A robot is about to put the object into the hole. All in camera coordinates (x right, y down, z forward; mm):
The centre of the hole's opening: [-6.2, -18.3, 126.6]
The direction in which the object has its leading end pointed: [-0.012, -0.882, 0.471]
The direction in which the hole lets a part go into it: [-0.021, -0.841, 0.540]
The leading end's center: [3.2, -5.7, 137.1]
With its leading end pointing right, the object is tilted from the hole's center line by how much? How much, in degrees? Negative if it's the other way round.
1

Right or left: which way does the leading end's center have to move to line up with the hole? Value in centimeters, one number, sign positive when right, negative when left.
-0.93

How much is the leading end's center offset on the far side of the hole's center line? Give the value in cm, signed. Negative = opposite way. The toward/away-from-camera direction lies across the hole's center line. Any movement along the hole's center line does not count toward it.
1.57
